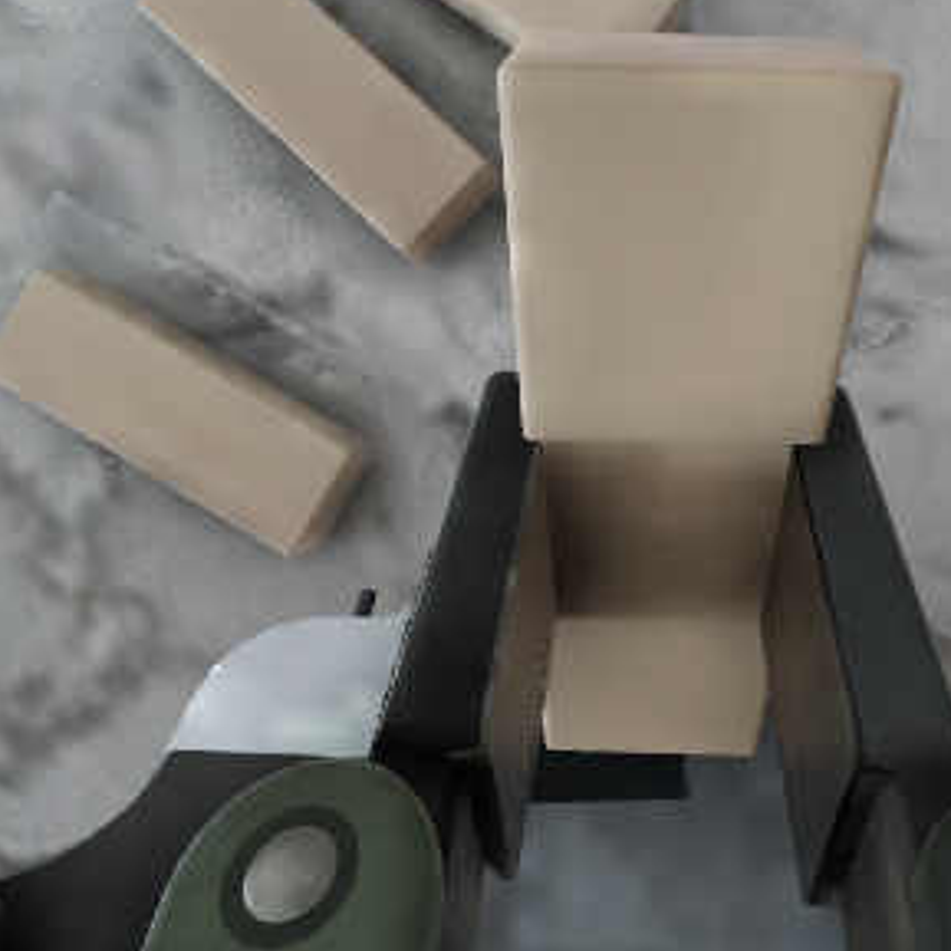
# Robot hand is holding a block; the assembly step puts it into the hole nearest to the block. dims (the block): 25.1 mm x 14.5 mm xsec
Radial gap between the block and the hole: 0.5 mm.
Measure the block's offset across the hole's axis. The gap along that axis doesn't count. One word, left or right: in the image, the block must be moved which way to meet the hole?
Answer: left

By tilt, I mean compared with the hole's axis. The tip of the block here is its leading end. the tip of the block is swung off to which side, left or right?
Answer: left

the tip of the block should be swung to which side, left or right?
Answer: right

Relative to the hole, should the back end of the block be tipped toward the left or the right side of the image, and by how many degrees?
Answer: Toward the left side, 3.6 degrees

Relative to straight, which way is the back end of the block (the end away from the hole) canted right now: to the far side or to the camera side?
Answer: Camera side

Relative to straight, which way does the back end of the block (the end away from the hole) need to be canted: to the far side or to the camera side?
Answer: Far side

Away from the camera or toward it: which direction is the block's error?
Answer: Toward the camera.

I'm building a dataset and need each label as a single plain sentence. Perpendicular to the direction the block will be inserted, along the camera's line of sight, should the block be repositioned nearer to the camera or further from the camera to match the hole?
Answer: It should be repositioned further from the camera.

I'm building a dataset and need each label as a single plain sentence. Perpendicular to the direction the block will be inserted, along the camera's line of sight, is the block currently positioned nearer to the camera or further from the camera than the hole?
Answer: It is positioned nearer to the camera.
